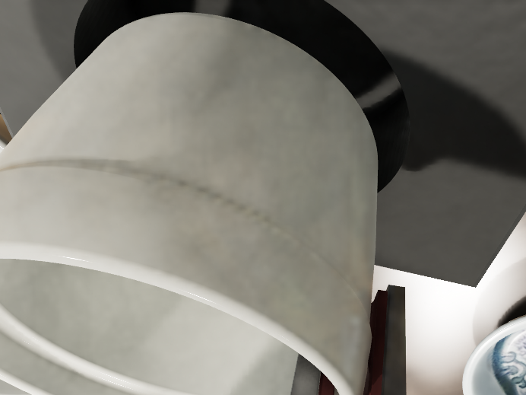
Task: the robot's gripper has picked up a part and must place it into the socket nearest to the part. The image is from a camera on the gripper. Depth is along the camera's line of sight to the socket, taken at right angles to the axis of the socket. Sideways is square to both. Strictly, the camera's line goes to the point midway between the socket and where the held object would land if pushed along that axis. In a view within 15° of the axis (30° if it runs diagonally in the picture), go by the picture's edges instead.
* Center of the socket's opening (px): (245, 115)
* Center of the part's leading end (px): (238, 134)
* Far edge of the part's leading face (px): (213, 208)
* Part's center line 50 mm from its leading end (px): (171, 308)
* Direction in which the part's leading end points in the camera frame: [0.17, -0.84, 0.51]
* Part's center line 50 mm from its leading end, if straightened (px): (177, 311)
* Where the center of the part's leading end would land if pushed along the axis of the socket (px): (241, 125)
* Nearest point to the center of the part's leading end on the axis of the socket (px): (242, 124)
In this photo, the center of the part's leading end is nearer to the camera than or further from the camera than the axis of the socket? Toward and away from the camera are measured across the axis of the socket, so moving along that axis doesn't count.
Further
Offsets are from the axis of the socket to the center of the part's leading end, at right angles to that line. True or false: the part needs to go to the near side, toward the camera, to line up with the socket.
True
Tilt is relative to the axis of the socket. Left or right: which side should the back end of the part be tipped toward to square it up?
Right
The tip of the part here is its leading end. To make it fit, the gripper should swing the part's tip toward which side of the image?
Left
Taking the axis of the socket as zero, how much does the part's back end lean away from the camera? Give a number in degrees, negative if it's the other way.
-1
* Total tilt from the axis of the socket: 2 degrees
